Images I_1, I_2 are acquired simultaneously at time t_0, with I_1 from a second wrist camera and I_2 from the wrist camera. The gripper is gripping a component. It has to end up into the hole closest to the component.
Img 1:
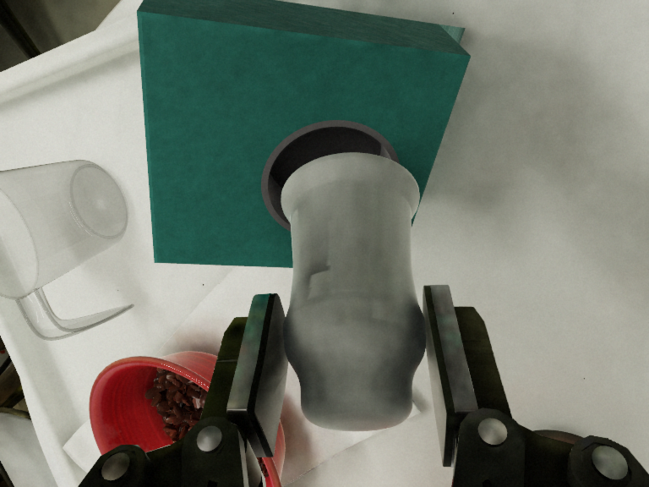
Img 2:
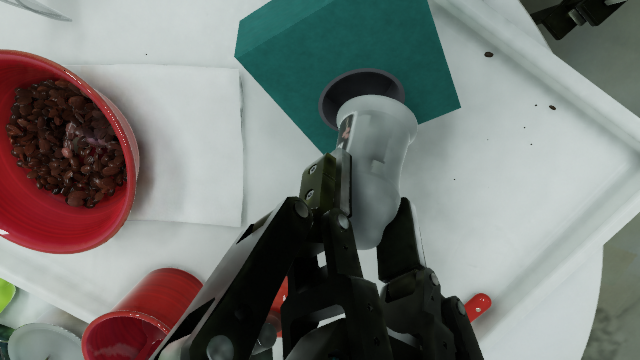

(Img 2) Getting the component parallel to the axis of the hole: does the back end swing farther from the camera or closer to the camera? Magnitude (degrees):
closer, 1°
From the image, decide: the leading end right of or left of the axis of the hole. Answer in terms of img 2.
right
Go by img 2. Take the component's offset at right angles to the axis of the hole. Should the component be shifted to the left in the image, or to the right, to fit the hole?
It should be shifted to the left.
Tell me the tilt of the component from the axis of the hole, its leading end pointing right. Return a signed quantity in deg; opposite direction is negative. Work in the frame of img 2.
19
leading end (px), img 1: [349, 198]
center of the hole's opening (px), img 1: [331, 185]
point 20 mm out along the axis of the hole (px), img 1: [340, 218]
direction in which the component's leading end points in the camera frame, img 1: [0.00, -0.84, 0.54]
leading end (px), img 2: [376, 123]
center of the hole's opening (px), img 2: [361, 104]
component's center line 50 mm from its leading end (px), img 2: [358, 201]
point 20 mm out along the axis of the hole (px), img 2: [365, 129]
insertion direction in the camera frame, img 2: [-0.05, -0.81, 0.59]
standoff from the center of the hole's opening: 16.6 mm
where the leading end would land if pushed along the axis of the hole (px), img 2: [372, 103]
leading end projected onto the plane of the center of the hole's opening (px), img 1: [342, 171]
